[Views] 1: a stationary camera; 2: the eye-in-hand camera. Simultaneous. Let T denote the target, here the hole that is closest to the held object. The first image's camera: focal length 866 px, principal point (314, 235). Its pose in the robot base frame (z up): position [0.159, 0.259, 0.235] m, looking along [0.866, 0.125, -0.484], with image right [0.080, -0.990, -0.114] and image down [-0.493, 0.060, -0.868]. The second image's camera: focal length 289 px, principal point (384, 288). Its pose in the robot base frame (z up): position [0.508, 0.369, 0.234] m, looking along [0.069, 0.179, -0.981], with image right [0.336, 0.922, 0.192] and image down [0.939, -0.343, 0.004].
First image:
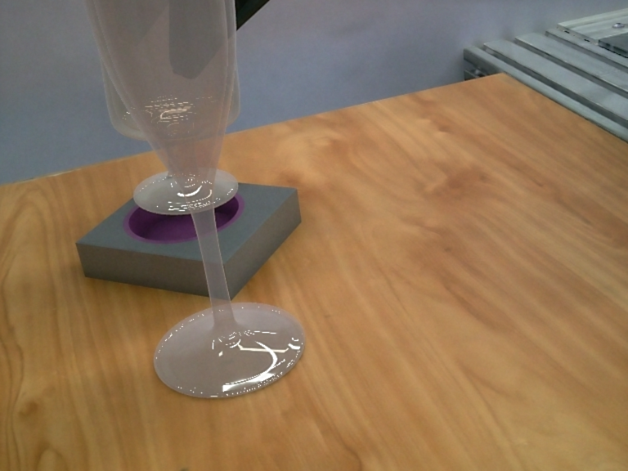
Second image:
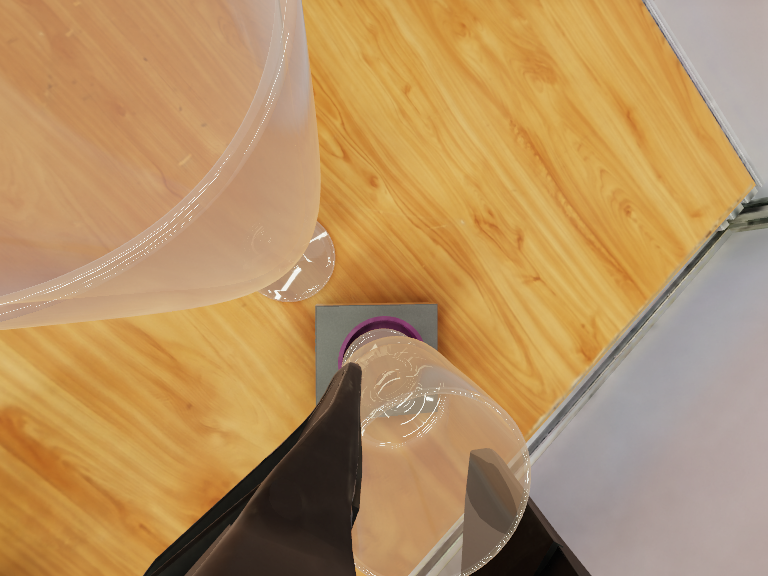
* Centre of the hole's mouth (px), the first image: (183, 213)
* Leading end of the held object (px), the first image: (186, 193)
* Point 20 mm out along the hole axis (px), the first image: (177, 180)
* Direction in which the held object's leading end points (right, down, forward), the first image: [0.05, 0.89, 0.45]
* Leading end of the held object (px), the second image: (382, 367)
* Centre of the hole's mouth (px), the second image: (383, 361)
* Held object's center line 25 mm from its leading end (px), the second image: (388, 381)
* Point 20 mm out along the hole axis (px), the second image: (389, 368)
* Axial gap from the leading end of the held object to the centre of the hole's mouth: 11.6 mm
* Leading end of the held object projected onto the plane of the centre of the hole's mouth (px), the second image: (379, 363)
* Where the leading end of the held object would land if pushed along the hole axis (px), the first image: (190, 212)

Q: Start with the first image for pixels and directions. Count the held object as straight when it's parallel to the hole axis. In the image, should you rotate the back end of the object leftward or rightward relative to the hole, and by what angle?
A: Leftward, 4°

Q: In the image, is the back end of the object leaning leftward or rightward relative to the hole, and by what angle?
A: Rightward, 4°

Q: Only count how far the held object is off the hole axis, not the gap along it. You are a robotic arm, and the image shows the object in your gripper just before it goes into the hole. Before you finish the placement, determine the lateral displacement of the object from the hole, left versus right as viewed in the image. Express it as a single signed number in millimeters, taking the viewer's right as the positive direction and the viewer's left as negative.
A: +3.6 mm

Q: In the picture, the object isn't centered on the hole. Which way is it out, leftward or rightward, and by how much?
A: Rightward, 3.6 mm

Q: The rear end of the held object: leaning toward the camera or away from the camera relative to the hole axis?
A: Away

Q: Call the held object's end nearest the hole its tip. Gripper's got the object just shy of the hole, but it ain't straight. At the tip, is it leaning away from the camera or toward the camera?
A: Toward

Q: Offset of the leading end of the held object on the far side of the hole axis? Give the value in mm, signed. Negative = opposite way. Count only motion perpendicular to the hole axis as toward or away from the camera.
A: -1.0

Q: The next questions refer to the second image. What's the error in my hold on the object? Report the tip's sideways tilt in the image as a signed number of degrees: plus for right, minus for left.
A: 2°

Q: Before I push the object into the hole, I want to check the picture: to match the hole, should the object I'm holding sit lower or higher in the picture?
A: higher

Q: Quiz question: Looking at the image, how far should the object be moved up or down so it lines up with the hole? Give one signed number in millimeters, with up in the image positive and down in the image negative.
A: +1.3 mm
